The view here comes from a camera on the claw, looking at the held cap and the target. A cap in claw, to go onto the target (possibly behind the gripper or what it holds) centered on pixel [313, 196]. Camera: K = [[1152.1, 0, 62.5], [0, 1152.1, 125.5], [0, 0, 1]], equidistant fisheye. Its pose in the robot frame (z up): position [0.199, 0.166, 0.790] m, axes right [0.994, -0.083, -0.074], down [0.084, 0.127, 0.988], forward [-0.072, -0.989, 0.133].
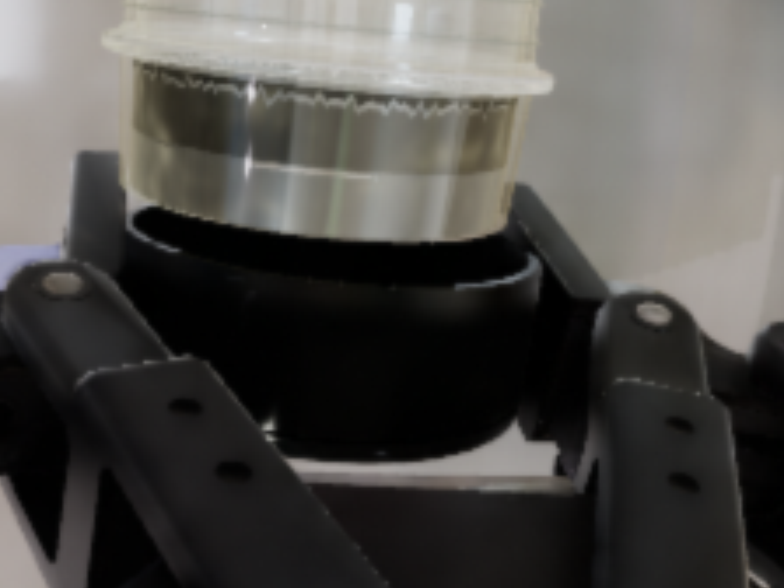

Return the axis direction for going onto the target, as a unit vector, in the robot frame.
[0.00, 0.00, -1.00]

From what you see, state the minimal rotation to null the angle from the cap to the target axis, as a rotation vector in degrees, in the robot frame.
[1, 0, 0]

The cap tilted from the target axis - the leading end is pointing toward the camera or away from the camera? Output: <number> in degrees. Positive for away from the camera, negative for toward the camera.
1
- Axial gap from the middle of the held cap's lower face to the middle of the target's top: 5.2 mm
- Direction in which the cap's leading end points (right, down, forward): [0.07, -0.99, -0.12]
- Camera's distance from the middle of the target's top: 14.4 cm

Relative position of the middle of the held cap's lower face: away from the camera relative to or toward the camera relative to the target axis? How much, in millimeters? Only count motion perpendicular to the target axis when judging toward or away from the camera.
Unclear from this view: somewhere between 6.0 mm toward and 5.0 mm away. I'd look again from closer, or from another side.
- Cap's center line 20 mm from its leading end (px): (313, 383)
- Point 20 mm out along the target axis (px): (294, 349)
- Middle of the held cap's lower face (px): (331, 235)
